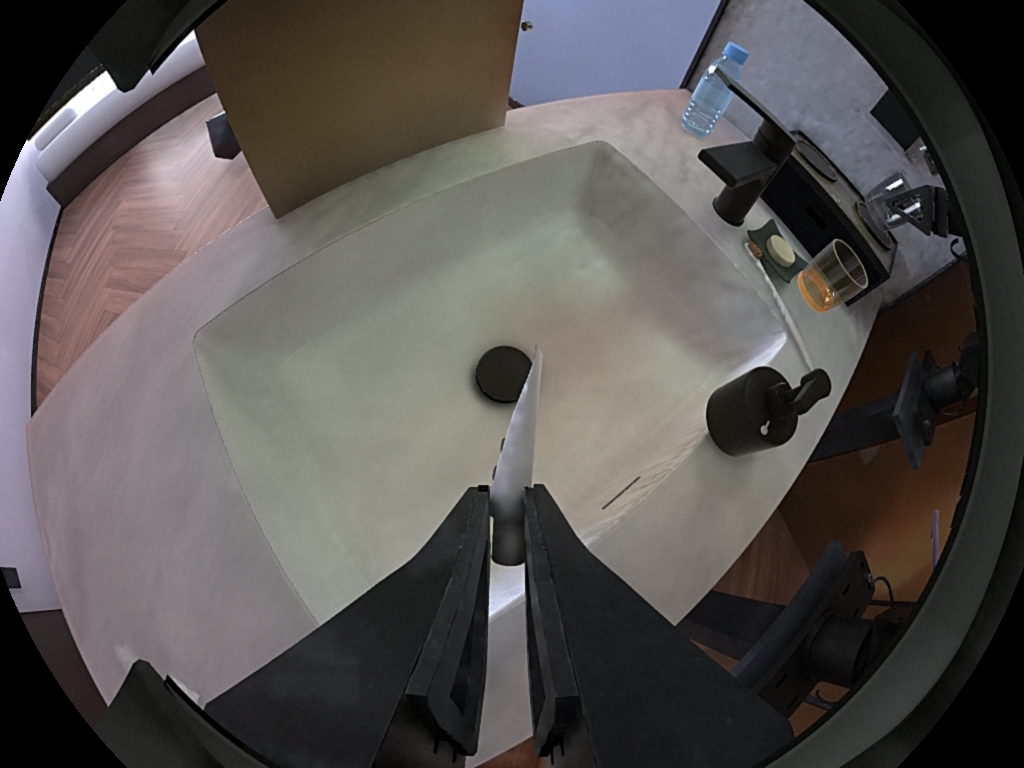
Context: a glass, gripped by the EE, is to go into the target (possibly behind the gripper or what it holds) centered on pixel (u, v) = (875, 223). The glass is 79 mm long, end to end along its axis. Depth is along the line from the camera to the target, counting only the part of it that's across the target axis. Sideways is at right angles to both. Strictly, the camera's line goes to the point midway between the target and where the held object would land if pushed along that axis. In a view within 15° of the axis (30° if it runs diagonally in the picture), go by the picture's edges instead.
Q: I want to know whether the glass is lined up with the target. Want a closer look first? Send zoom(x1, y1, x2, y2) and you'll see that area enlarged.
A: zoom(810, 160, 910, 260)
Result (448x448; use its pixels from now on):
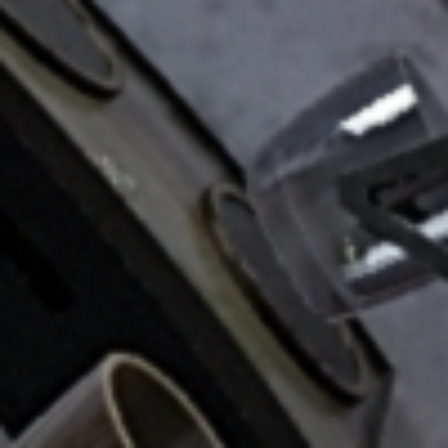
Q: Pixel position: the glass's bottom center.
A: [290, 240]
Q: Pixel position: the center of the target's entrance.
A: [293, 286]
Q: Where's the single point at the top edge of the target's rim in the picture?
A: [221, 191]
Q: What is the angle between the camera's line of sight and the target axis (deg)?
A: 75.6
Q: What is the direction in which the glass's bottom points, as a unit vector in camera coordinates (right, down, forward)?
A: [-0.19, 0.16, 0.97]
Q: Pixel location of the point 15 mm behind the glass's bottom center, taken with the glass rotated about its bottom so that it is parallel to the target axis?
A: [316, 216]
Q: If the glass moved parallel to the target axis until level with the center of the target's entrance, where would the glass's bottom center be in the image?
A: [264, 263]
